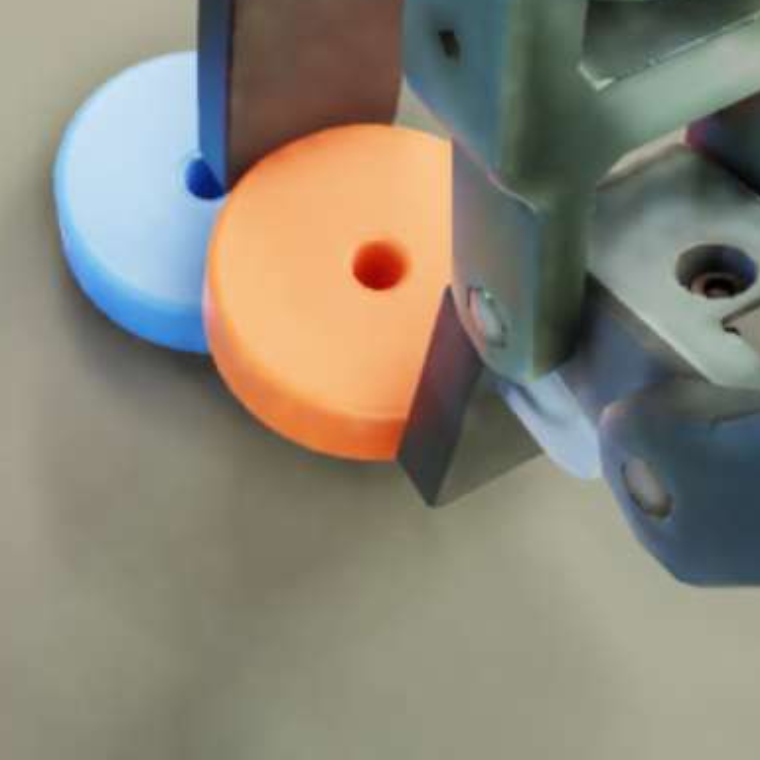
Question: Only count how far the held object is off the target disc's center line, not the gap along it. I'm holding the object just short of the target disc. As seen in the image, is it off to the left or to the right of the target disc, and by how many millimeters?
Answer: To the right, 18 mm
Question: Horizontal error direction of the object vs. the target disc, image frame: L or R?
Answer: R
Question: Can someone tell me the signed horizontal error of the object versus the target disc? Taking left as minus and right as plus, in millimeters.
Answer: +18 mm
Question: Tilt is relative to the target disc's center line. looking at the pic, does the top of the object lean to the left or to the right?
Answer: right
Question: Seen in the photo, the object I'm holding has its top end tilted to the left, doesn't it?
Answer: No
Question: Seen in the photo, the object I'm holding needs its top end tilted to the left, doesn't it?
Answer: Yes
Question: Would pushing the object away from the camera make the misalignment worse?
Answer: No
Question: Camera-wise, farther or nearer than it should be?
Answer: Nearer
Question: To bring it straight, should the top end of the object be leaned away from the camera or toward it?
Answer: Lean it 2 degrees toward the camera.
